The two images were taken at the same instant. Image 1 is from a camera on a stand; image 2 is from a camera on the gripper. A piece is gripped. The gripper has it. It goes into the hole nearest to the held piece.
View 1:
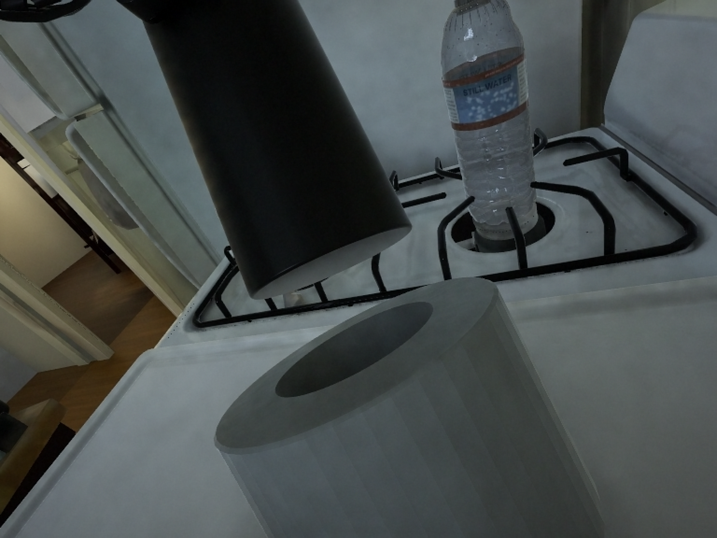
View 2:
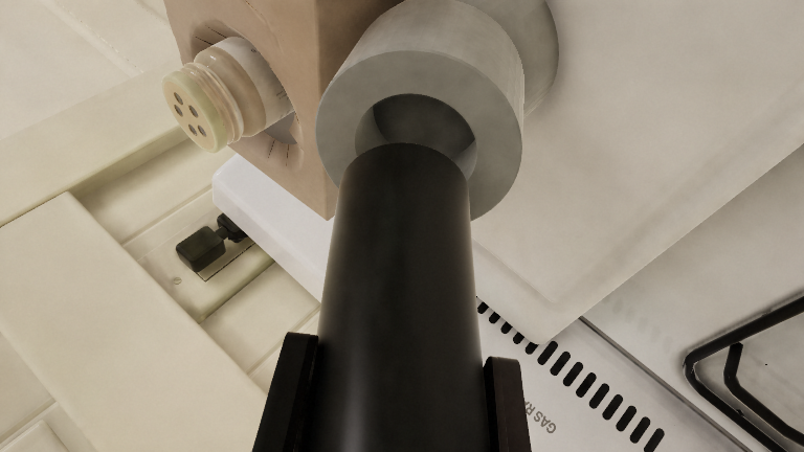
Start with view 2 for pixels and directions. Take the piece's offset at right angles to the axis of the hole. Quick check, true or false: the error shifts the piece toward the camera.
False
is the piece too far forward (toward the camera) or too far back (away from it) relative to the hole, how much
too far back, 4.6 mm
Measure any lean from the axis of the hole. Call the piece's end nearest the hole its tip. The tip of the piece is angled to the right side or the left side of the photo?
It is angled to the left side.
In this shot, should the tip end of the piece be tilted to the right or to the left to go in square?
It should be tilted to the right.
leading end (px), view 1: (334, 266)
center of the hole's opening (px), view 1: (353, 343)
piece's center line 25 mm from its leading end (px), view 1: (293, 174)
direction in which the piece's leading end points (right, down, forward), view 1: [0.41, 0.91, -0.10]
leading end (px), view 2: (403, 195)
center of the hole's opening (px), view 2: (414, 151)
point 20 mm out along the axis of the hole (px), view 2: (403, 185)
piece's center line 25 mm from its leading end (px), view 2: (401, 251)
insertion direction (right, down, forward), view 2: [0.19, -0.64, 0.74]
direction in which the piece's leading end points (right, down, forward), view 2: [0.03, -0.68, 0.73]
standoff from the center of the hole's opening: 18.8 mm
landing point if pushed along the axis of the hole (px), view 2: (414, 162)
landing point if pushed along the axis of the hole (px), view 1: (370, 335)
